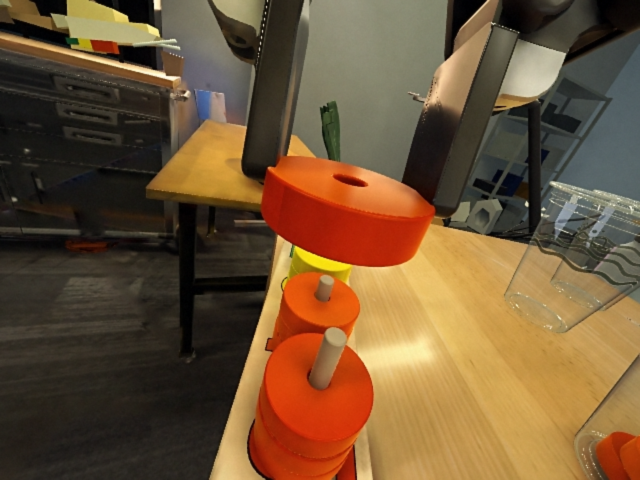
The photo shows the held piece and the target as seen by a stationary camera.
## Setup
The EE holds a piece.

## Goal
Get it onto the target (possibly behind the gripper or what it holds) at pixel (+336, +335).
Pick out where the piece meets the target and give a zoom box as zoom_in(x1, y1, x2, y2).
zoom_in(220, 110, 510, 400)
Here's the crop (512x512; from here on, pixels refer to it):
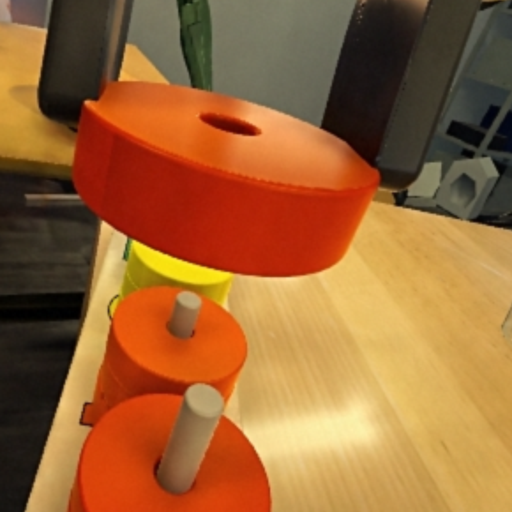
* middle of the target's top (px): (205, 398)
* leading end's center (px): (211, 198)
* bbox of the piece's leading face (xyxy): [71, 145, 346, 280]
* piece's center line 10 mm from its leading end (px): (232, 126)
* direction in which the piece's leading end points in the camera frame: [-0.23, 0.86, 0.46]
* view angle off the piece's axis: 67.8°
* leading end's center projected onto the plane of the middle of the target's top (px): (155, 377)

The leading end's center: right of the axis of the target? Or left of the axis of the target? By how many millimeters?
left, 9 mm

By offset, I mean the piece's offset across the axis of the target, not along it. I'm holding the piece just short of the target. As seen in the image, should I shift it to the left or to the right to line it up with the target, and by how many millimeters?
To the right, 9 mm
